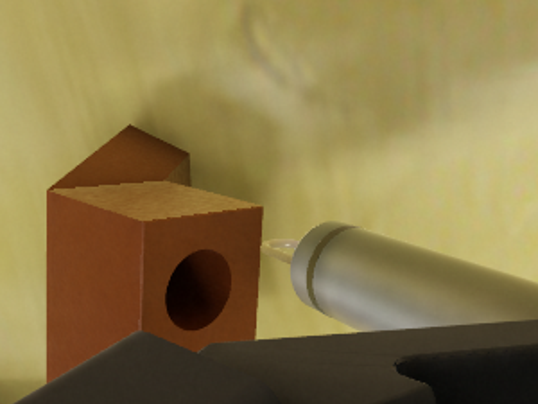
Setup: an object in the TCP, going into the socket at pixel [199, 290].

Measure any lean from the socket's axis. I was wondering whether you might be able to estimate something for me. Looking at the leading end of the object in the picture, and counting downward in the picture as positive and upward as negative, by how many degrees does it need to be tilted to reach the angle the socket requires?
+3.6°
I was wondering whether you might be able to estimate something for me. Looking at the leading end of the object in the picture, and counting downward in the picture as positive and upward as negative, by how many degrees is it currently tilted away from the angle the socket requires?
-3.6°
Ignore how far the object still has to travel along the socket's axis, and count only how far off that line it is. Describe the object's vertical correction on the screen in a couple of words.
Move it down
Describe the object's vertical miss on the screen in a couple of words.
Too far up
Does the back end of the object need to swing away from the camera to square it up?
Yes
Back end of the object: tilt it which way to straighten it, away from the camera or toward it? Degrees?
Away from the camera, 11.9°
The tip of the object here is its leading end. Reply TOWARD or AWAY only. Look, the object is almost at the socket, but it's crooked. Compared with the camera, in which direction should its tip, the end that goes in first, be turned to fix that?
TOWARD
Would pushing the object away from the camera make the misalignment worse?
Yes
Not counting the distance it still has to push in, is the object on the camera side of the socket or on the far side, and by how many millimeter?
On the far side, 2 mm.
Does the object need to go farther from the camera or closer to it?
Closer to the camera, by 2 mm.
